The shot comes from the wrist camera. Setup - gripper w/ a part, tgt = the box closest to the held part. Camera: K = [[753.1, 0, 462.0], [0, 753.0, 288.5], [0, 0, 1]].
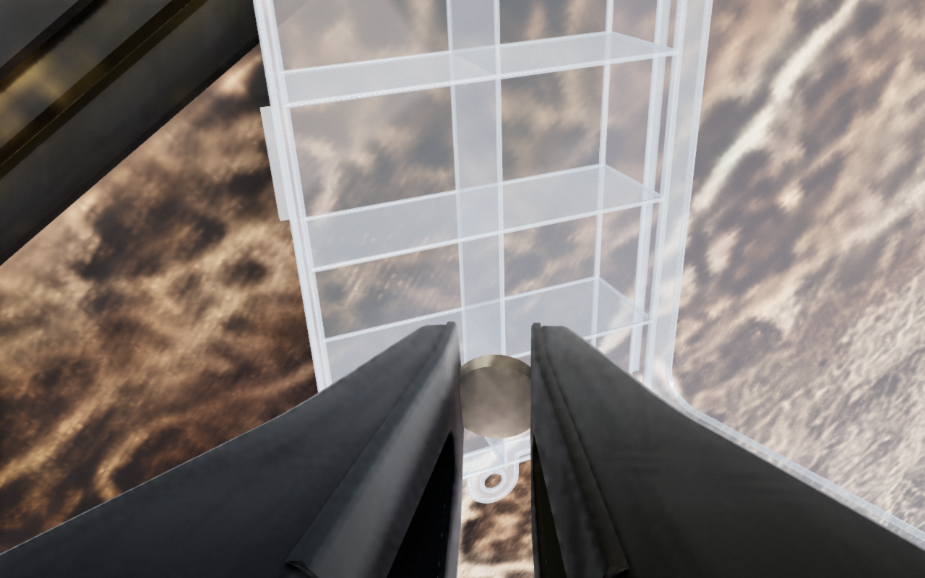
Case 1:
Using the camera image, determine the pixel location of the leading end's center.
(497, 385)
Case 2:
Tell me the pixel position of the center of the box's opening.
(404, 174)
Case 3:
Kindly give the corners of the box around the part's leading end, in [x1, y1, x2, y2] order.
[451, 348, 542, 419]
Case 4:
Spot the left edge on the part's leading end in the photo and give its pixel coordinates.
(451, 381)
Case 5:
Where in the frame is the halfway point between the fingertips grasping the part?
(495, 370)
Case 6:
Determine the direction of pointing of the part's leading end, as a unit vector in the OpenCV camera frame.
[0.08, -0.53, 0.84]
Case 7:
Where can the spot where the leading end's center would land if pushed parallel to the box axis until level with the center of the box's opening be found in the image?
(430, 294)
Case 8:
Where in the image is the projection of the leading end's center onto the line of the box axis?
(472, 246)
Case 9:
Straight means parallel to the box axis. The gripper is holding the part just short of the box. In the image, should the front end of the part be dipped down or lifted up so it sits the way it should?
down
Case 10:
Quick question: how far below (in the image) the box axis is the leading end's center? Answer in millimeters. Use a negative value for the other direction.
20.7
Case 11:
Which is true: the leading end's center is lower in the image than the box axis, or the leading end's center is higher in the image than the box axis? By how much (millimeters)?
20.7 mm lower
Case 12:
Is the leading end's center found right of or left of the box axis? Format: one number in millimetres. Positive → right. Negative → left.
3.6
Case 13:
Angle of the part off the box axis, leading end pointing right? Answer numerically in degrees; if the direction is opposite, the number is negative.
26
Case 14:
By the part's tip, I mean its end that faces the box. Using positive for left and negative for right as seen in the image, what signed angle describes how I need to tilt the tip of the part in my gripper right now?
26°
